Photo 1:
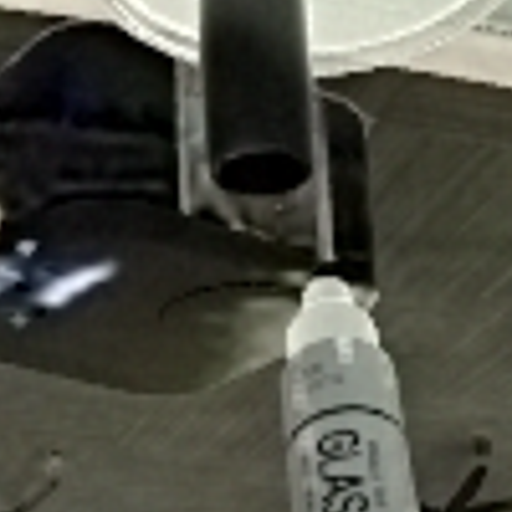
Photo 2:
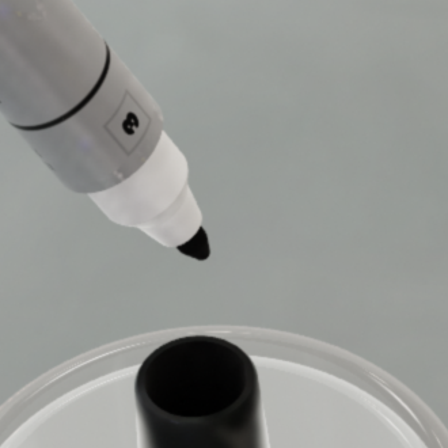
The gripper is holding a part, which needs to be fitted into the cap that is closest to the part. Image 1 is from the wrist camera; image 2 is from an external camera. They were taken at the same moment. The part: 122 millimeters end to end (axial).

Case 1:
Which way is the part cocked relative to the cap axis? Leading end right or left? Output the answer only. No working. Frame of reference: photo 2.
right
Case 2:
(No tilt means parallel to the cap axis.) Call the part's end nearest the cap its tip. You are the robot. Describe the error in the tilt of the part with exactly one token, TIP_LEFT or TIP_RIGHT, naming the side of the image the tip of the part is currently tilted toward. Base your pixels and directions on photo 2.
TIP_RIGHT
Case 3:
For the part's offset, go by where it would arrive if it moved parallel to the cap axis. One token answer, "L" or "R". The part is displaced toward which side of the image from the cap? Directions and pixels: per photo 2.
R
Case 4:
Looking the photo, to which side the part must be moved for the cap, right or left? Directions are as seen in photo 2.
Left
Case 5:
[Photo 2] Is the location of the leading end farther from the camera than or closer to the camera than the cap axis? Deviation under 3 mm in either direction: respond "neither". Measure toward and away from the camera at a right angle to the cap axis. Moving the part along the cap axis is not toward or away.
farther
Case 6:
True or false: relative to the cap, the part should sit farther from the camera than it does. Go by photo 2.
False
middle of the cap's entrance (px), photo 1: [261, 173]
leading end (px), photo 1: [321, 265]
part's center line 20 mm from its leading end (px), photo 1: [334, 358]
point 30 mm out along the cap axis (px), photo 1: [270, 361]
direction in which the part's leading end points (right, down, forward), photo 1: [0.06, -0.69, 0.72]
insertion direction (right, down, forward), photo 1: [0.02, -0.94, 0.35]
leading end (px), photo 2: [205, 256]
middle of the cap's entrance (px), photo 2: [195, 378]
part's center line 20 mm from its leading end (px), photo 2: [126, 163]
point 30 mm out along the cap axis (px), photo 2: [177, 217]
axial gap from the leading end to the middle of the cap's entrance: 13.9 mm
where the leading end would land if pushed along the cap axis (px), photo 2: [213, 329]
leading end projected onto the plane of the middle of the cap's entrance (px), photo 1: [316, 181]
